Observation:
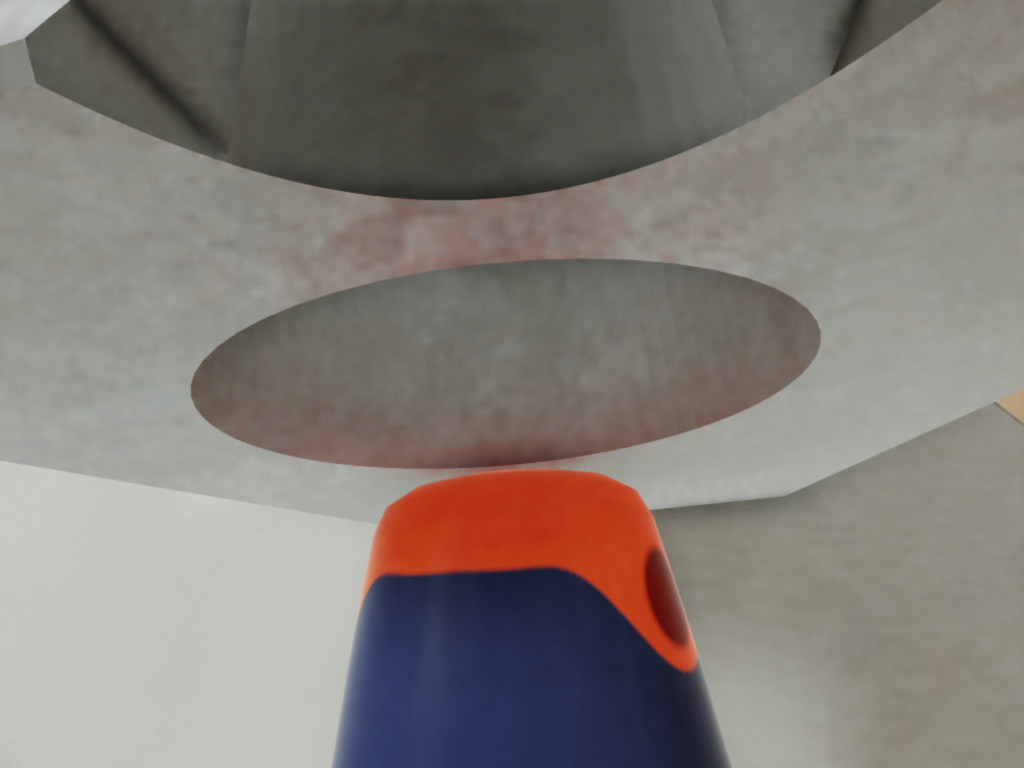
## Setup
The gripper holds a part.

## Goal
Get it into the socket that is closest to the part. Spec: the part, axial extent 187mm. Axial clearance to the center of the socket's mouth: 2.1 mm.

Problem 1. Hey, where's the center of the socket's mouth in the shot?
(505, 412)
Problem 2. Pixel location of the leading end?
(509, 476)
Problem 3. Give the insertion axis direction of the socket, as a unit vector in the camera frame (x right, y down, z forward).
[-0.08, -0.93, 0.35]
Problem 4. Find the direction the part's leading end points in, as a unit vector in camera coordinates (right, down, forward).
[-0.06, -0.95, 0.30]
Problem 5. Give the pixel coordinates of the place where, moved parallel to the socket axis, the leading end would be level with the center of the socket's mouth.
(508, 457)
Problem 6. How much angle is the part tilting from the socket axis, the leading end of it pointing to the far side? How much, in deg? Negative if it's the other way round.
-3
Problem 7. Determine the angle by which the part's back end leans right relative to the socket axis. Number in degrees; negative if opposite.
-1
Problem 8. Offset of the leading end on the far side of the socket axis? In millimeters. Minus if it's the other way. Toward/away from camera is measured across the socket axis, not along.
16
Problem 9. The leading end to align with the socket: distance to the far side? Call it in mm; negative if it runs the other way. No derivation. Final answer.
-16
